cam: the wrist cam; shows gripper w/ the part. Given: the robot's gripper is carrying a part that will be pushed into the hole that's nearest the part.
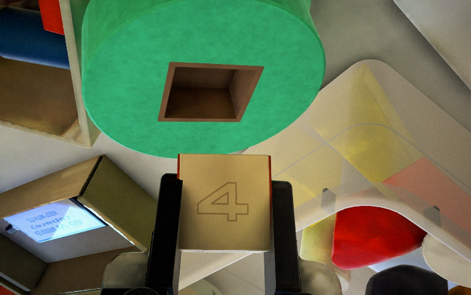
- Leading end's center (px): (223,163)
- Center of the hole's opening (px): (208,95)
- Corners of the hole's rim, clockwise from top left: (174,66), (257,70), (236,118), (164,118)
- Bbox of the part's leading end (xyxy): [177, 152, 270, 172]
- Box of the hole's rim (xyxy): [164, 66, 257, 118]
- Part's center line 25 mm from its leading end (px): (222,237)
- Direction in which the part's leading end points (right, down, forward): [0.01, -0.97, 0.25]
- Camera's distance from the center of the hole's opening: 18.2 cm
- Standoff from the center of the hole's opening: 37.4 mm
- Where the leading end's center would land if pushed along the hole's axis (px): (207,81)
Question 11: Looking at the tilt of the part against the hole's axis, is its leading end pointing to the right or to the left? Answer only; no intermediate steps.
Right
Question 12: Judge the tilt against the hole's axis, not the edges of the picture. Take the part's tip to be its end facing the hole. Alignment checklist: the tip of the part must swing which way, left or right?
left
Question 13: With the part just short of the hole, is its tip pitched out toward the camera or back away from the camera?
Out toward the camera
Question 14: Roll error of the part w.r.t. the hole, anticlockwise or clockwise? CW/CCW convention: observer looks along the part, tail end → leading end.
Anticlockwise
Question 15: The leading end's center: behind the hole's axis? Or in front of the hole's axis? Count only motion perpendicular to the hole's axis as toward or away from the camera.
In front
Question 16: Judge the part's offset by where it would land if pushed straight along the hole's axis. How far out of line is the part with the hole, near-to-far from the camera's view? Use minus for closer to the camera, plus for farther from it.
-8.1 mm
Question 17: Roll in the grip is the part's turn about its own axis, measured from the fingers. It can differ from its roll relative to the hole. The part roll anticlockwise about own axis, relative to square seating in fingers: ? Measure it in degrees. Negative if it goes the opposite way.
1
